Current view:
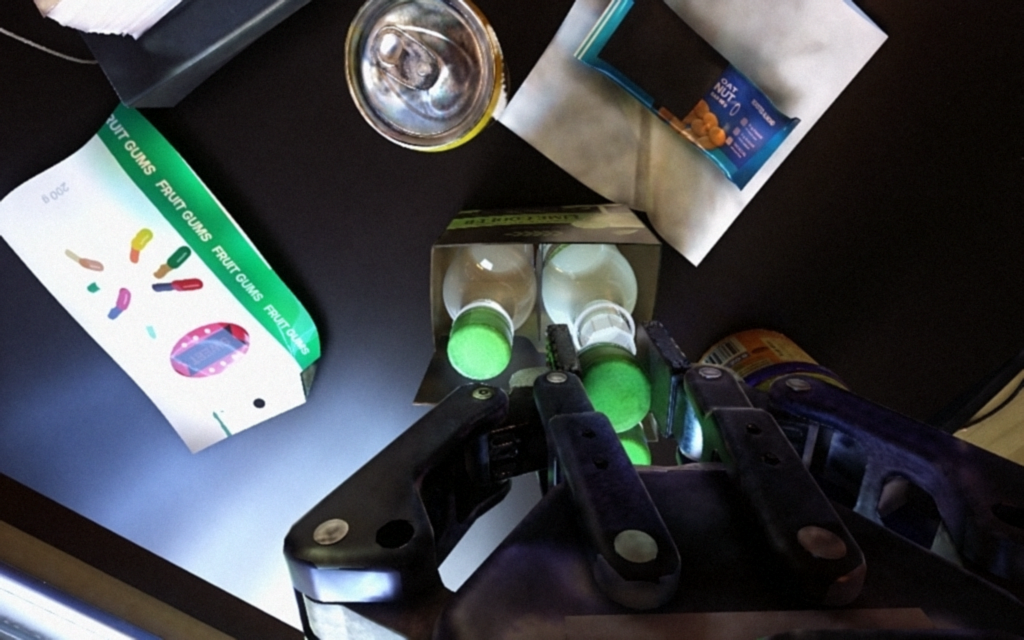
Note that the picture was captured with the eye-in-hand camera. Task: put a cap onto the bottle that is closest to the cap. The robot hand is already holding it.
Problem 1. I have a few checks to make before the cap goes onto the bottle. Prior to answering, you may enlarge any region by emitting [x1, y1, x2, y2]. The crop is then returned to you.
[490, 250, 690, 450]
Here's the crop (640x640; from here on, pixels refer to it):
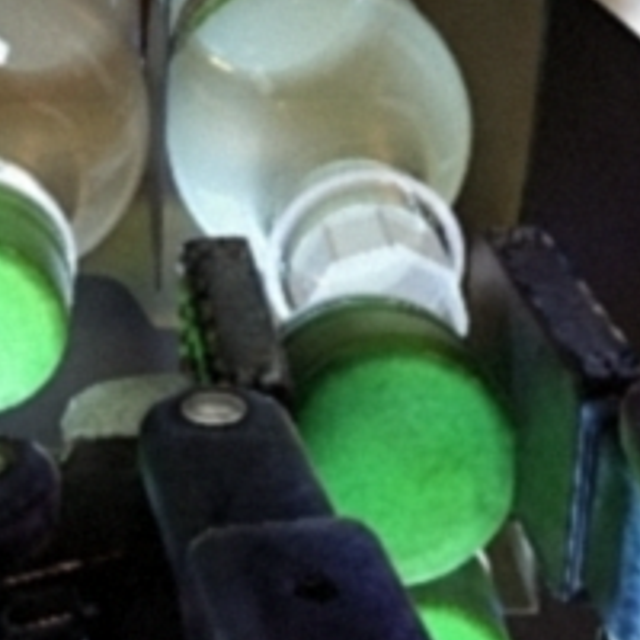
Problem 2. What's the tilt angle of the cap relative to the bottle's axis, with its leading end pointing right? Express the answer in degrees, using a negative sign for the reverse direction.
-5.3
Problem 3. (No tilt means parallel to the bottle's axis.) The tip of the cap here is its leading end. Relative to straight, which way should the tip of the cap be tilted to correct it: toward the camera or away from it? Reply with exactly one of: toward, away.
toward
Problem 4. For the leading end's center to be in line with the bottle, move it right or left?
Right
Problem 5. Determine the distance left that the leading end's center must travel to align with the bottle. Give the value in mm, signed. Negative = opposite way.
-6
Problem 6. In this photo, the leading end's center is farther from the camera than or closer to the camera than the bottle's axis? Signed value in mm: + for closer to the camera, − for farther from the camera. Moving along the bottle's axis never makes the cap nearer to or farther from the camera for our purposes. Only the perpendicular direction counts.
+7
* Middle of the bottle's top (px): (384, 321)
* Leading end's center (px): (360, 411)
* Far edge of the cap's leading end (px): (398, 522)
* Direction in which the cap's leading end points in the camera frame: [0.00, -0.18, 0.98]
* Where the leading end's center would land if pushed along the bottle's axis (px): (323, 284)
